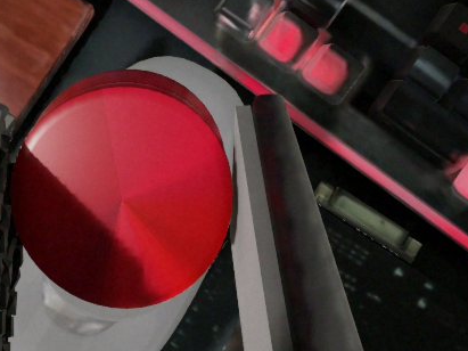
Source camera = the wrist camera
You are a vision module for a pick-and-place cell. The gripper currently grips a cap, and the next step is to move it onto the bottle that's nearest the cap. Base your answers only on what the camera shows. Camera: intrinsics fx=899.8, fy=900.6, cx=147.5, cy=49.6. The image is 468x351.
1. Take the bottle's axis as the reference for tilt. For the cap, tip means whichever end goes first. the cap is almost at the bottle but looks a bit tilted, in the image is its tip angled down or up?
its tip is angled up.

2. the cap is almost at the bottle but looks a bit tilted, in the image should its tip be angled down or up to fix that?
its tip should be angled down.

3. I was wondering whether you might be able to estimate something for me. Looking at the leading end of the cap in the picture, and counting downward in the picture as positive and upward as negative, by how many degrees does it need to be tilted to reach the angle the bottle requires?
+13.6°

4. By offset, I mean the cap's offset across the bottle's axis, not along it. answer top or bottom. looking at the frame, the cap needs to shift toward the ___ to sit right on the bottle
bottom

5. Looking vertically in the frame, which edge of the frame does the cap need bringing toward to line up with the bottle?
The bottom edge

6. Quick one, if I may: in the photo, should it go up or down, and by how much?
Down, 11.1 mm

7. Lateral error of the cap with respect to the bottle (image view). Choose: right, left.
Right

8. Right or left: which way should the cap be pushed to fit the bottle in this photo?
It should be pushed to the left.
